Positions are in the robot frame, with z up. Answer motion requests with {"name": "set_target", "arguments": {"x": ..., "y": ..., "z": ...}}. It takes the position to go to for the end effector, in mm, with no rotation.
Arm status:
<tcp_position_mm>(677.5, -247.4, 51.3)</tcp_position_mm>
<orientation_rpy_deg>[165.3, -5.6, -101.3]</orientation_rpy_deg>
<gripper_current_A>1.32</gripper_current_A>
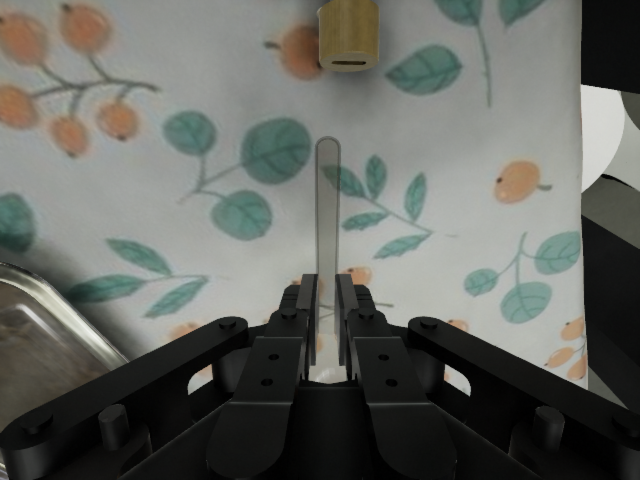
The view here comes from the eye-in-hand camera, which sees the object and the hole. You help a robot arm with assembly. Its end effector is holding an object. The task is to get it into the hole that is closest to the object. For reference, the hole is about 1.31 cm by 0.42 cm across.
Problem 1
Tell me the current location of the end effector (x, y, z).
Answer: (677.5, -247.4, 51.3)
